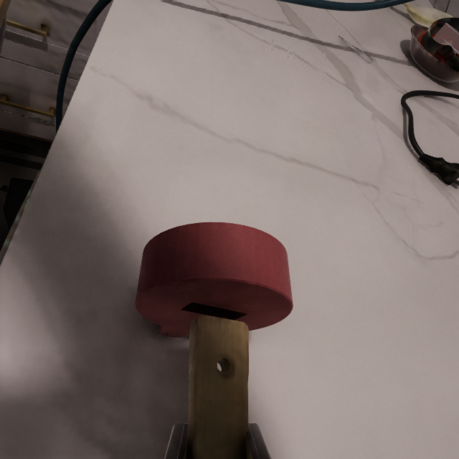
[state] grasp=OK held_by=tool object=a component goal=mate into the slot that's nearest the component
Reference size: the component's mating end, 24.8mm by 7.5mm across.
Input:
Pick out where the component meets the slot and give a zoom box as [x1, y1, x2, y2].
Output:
[80, 239, 300, 459]
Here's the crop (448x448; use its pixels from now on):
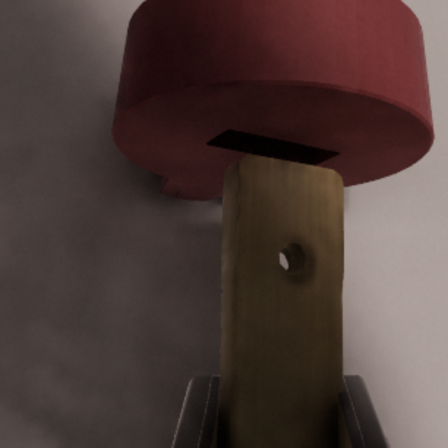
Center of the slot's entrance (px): (274, 148)
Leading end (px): (284, 165)
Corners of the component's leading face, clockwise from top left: (226, 162), (241, 151), (340, 168), (323, 178)
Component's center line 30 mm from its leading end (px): (284, 322)
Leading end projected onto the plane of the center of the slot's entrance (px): (284, 144)
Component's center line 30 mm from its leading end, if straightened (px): (282, 322)
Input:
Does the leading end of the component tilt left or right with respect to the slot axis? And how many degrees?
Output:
Left, 1°
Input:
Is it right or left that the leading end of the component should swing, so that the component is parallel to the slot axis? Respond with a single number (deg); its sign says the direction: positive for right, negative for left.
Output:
1
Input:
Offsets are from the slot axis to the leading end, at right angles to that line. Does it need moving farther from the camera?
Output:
Yes.
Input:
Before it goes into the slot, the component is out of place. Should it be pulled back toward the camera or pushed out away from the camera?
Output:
Pushed out
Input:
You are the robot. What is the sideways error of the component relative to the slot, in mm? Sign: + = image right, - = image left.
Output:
+2.3 mm
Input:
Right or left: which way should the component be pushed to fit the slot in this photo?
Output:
It should be pushed to the left.
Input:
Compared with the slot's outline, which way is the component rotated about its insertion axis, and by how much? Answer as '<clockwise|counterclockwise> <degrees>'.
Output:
counterclockwise 4
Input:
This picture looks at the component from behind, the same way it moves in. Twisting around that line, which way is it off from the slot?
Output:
Counterclockwise.
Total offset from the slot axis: 3.6 mm
